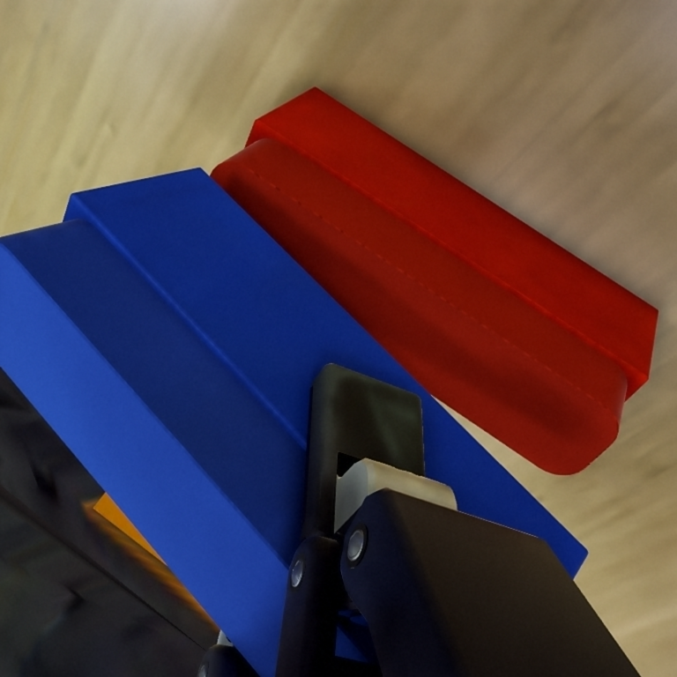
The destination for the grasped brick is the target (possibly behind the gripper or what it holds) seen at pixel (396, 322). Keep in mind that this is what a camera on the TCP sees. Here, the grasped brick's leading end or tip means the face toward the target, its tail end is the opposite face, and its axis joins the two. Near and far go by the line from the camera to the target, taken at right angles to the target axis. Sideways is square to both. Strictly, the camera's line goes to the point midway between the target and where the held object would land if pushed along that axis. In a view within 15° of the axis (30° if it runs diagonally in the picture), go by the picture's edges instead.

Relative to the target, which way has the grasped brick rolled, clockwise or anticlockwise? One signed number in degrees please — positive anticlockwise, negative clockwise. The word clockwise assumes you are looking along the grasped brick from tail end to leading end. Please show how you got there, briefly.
Across its leading end, its midline runs from (178, 212) to (544, 585)
Matched to the target, that would run from (175, 221) to (552, 579)
So it's rolled about 3° clockwise
Answer: -3
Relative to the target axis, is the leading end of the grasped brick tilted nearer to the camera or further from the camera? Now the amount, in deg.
2° further
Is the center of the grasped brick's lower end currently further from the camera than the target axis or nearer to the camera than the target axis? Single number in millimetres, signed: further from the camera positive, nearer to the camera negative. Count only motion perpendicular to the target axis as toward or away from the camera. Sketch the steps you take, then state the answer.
Leading end at (347, 384), target at (396, 322)
Gap along the axis ≈ 23.8 mm
Pushed straight on, it lands at (382, 335)
Its miss has a component of 18.4 px further from the camera
Scale that way ≈ 3.05 px/mm
Offset = 18.4 / 3.05 = 6.0 mm
Answer: 6.0
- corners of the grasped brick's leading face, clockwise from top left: (199, 165), (591, 552), (503, 615), (160, 255)
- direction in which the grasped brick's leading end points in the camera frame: [0.57, -0.32, 0.76]
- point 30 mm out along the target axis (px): (350, 385)
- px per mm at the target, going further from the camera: 3.1
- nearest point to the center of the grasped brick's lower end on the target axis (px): (361, 371)
